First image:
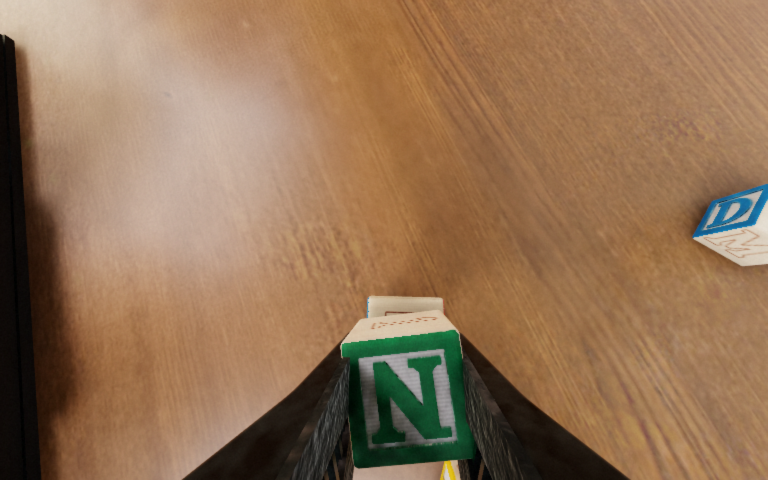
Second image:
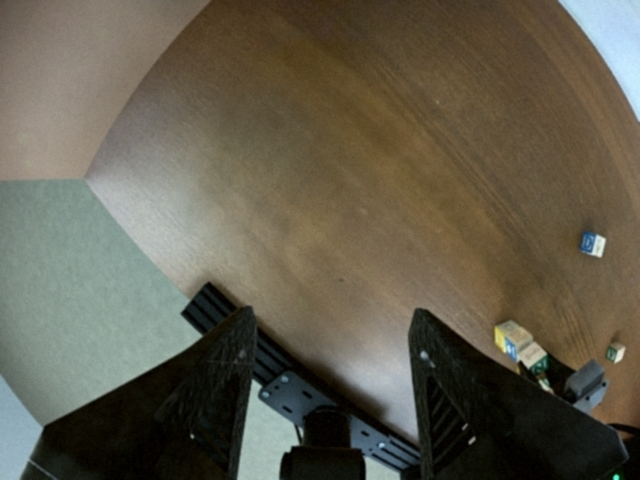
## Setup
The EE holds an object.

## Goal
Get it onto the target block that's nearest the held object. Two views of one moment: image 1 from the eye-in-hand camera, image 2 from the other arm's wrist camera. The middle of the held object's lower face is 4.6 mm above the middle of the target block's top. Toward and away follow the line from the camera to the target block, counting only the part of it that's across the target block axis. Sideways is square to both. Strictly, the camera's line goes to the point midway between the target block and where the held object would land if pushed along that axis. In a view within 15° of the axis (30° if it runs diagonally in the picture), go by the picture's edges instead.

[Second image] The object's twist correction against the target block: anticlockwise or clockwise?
The twist correction is clockwise.
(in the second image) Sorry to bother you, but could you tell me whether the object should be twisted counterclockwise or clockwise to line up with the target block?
Clockwise
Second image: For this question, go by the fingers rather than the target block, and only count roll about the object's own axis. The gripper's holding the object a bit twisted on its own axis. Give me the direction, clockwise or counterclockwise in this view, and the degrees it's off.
Counterclockwise, 7°
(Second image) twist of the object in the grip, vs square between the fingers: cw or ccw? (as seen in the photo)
ccw
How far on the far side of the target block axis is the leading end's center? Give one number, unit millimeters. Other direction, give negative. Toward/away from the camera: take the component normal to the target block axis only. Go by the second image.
+5.0
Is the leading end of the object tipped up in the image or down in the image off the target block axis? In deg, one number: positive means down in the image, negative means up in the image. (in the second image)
-3
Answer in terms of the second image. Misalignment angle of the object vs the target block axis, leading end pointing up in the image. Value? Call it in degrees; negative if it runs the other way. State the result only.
+3
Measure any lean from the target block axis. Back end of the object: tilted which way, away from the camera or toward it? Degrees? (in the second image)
Away from the camera, 6°
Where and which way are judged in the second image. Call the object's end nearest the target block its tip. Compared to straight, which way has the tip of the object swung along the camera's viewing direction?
Toward the camera
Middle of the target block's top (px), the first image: [405, 337]
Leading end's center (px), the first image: [405, 356]
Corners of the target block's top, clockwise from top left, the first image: [366, 295], [444, 297], [446, 382], [363, 379]
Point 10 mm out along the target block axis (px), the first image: [405, 341]
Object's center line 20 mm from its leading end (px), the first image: [406, 381]
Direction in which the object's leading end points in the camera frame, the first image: [0.07, 0.10, 0.99]
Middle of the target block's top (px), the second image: [524, 349]
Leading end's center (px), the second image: [527, 354]
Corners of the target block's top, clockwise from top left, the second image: [514, 346], [533, 335], [534, 352], [516, 363]
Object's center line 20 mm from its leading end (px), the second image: [535, 363]
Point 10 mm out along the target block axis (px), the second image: [528, 353]
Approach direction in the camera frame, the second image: [0.04, -0.16, 0.99]
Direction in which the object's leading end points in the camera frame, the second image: [-0.01, -0.27, 0.96]
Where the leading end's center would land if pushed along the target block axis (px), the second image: [525, 352]
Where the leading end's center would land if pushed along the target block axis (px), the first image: [405, 354]
